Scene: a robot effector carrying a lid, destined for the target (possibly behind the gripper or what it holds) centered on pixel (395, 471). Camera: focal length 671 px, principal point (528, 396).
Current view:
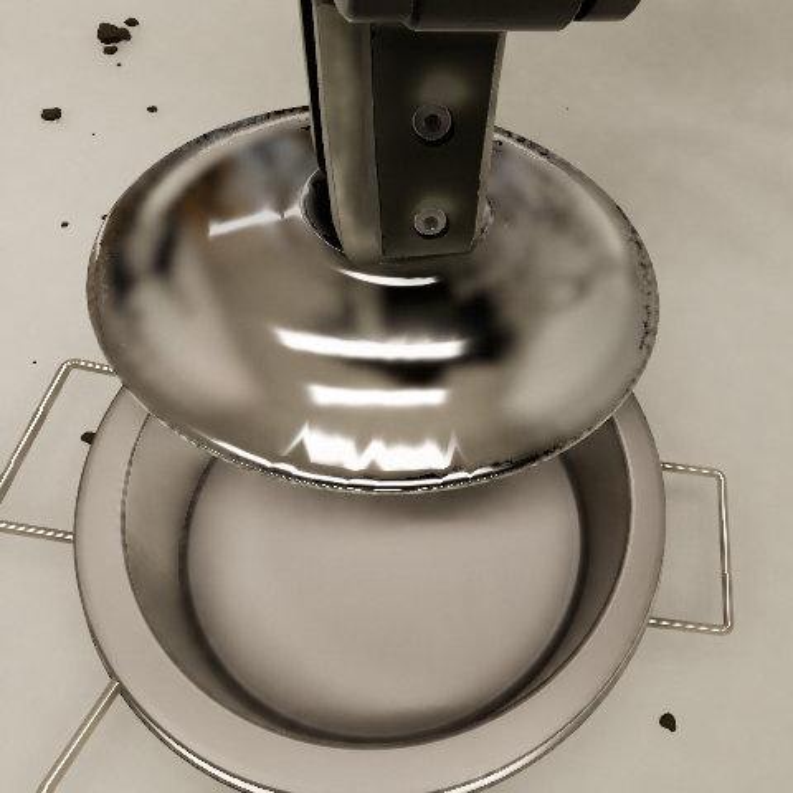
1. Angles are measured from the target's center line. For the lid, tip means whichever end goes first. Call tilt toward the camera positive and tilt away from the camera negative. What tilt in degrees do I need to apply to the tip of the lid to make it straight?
-8°

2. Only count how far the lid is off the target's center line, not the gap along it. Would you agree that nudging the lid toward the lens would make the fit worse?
No

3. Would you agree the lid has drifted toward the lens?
No

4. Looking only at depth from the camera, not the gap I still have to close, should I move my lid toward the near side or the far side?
Toward the near side.
